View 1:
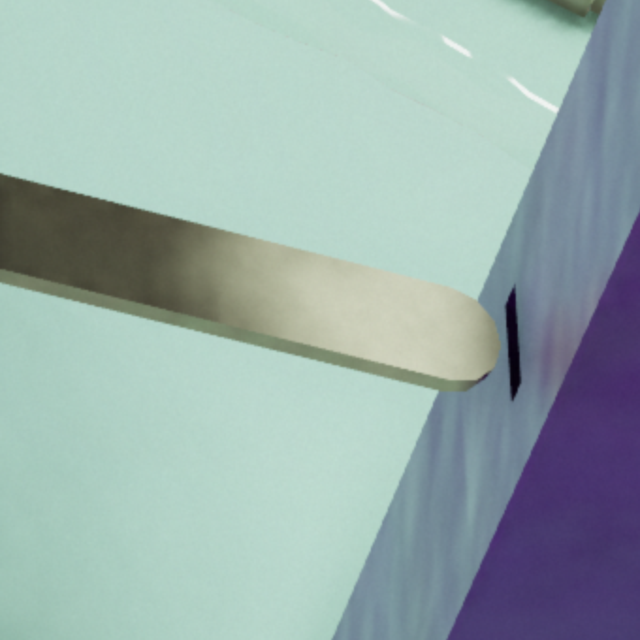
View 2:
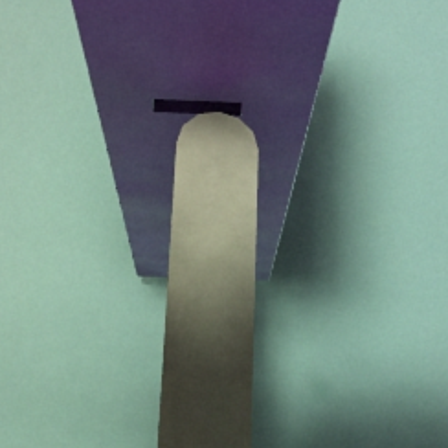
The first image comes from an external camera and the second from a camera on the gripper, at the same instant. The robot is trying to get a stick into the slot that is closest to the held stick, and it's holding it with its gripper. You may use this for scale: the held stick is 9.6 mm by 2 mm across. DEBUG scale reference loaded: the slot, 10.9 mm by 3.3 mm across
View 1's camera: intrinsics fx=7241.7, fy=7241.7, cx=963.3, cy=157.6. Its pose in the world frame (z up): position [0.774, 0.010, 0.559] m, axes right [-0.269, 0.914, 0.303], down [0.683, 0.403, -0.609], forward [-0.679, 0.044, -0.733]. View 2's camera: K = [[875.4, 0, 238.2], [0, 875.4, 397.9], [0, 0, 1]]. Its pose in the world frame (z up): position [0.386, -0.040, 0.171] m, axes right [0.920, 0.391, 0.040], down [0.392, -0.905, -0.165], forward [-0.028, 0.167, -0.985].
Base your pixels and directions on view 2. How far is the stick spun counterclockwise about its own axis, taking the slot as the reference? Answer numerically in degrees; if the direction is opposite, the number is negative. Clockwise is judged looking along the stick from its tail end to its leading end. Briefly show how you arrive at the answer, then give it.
Across its leading end, its midline runs from (191, 114) to (245, 120)
Matched to the slot, that would run from (191, 115) to (245, 118)
So it's rolled about 5° clockwise
Answer: -5
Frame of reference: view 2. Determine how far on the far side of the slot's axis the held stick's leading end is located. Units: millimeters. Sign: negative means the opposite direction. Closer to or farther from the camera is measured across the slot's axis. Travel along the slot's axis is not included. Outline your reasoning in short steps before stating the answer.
View 2: leading end at (218, 117), slot at (196, 107)
View 1: leading end at (496, 351), slot at (513, 343)
Let g be the gap along the axis, d the offset away from view 2's camera, and s the offset to the right in view 2
s ≈ 2.6 mm
In view 2 it looks 1.0 mm out along the axis: 0.88 g + 0.47 d - 0.01 s = 1.0
In view 1 it looks 0.9 mm across the axis (down is positive): 0.61 d + 0.79 s = 0.9
Solving: g = 2.2 mm, d = -1.9 mm
Answer: -1.9
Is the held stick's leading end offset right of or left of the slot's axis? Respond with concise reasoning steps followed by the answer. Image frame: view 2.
Leading end at (218, 117), slot at (196, 107)
Gap along the axis ≈ 2.2 mm
Pushed straight in, it lands at (218, 100)
Its miss has a component of 21.6 px right
Scale that way ≈ 8.24 px/mm
Offset = 21.6 / 8.24 = 2.6 mm
Answer: Right
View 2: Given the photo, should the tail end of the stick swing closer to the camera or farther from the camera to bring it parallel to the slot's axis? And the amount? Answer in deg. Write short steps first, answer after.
If it were straight, the stick would be seen about 63° from end-on
It's seen about 53° from end-on
Its tail end leans 63 - 53 = 10° closer to the camera, so its leading end points farther from the camera
Answer: Farther, 10°
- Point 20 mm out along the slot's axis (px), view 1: (291, 317)
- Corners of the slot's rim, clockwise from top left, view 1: (514, 283), (521, 382), (511, 404), (505, 305)
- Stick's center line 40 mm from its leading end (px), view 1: (69, 245)
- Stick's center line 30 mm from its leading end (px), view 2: (208, 347)
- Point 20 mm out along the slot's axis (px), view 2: (192, 264)
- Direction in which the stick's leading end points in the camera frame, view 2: [0.03, -0.94, 0.34]
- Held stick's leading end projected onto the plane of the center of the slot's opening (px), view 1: (520, 354)
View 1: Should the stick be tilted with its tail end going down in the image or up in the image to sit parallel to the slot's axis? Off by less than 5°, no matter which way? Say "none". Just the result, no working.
Down
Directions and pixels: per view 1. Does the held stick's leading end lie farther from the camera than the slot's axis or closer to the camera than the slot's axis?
Closer
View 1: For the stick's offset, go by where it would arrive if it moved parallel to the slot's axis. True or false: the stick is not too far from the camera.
True
